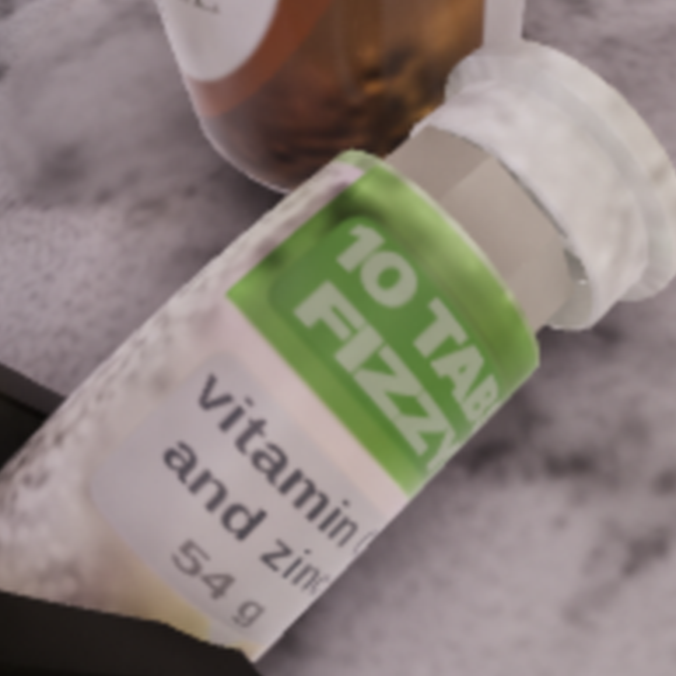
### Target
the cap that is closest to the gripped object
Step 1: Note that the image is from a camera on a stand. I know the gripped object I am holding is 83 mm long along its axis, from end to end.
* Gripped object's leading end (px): (488, 217)
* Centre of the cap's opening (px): (495, 233)
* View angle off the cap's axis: 68 deg
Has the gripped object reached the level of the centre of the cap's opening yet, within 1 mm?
Yes
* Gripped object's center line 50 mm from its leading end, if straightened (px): (125, 556)
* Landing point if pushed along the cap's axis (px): (489, 216)
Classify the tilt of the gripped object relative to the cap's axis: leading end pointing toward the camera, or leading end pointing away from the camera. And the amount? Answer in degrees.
Toward, 1 deg
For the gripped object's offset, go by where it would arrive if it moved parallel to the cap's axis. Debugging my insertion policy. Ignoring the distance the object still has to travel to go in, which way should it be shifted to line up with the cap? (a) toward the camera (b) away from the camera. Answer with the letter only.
b
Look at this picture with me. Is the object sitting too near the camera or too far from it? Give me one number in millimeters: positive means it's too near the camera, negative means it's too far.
+1.9 mm
